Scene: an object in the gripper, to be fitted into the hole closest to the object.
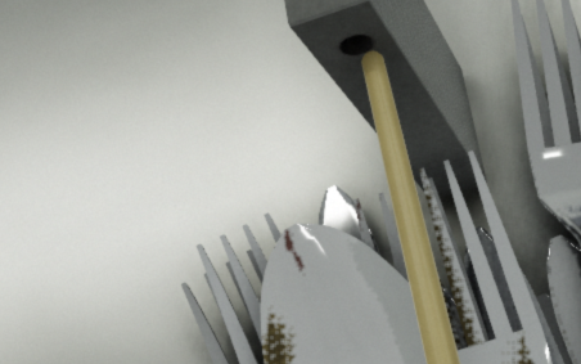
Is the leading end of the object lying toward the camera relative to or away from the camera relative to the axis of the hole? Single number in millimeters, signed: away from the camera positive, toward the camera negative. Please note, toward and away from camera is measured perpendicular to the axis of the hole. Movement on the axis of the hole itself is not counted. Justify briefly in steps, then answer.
Leading end at [371, 55], hole at [356, 45]
Gap along the axis ≈ 1.5 mm
Pushed straight in, it lands at [369, 47]
Its miss has a component of 4.8 px away from the camera
Scale that way ≈ 3.07 px/mm
Offset = 4.8 / 3.07 = 1.6 mm
Answer: 1.6
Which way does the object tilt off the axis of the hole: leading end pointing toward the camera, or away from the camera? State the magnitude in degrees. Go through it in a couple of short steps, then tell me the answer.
If it were straight, the object would be seen about 58° from end-on
It's seen about 57° from end-on
Its rear end leans 58 - 57 = 1° toward the camera, so its leading end points away from the camera
Answer: Away, 1°
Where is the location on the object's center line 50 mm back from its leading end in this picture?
[431, 312]
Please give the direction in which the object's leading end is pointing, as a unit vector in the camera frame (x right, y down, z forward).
[-0.22, -0.92, 0.33]
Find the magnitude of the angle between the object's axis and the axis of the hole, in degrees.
3°
